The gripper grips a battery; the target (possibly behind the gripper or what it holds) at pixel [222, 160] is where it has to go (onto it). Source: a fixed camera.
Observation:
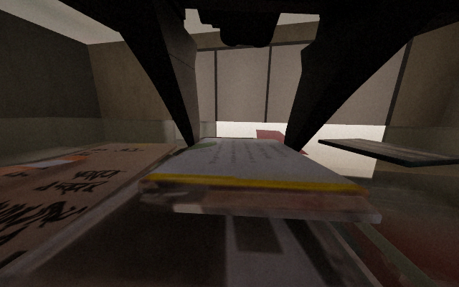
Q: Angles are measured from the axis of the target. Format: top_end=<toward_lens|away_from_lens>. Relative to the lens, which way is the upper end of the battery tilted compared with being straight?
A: top_end=away_from_lens

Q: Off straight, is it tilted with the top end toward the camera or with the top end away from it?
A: Top away

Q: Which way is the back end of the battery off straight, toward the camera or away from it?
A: Away from the camera, by 2.2°.

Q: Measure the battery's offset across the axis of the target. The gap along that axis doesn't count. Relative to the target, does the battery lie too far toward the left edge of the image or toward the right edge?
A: It lies too far toward the right edge.

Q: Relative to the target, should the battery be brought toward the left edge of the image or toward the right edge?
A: It should be brought toward the left edge.

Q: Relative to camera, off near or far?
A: Near

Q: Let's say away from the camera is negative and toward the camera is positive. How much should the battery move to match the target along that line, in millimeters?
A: -5 mm
